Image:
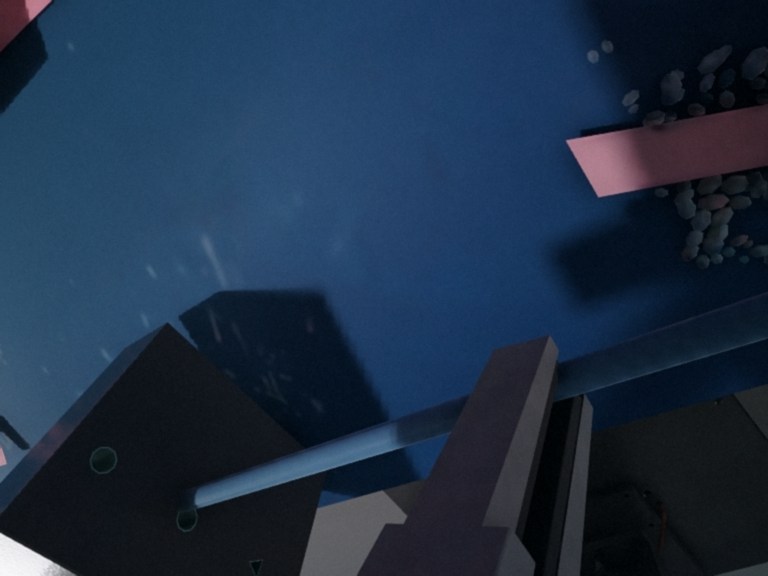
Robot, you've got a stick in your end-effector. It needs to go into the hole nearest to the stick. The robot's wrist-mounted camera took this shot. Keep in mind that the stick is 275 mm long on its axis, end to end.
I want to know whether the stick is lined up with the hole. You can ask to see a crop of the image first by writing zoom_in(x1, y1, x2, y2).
zoom_in(150, 450, 260, 560)
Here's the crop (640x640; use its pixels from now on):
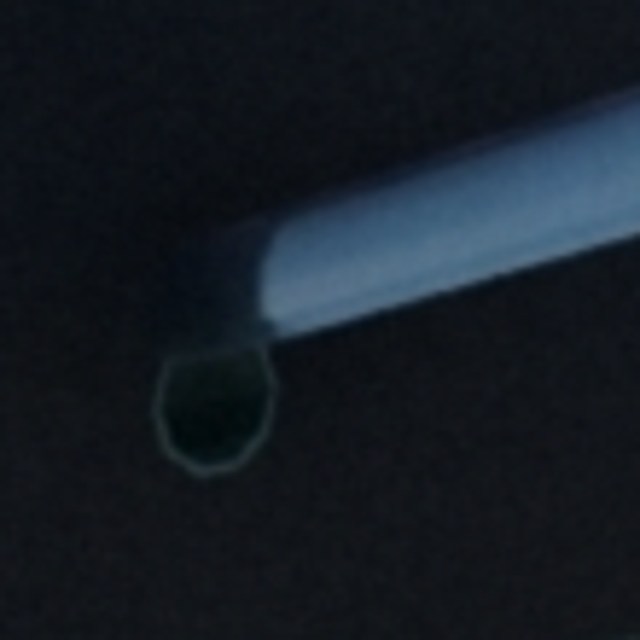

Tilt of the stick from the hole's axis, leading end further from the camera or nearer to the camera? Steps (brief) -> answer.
If it were straight, the stick would be seen about 36° from end-on
It's seen about 31° from end-on
Its tail end leans 36 - 31 = 5° nearer to the camera, so its leading end points further from the camera
=> Further

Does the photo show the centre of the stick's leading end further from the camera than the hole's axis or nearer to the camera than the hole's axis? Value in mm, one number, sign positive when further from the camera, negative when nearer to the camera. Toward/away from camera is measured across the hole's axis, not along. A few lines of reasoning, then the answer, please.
Leading end at (193, 301), hole at (216, 397)
Gap along the axis ≈ 2.7 mm
Pushed straight in, it lands at (166, 310)
Its miss has a component of 39.0 px nearer to the camera
Scale that way ≈ 15.08 px/mm
Offset = 39.0 / 15.08 = 2.6 mm
=> -2.6

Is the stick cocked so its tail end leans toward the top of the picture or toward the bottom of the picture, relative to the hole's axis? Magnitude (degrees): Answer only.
1 deg down

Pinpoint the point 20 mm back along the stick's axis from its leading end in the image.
(390, 238)

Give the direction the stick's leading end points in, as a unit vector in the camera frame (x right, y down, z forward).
[-0.78, 0.41, 0.47]

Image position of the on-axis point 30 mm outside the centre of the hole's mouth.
(553, 293)
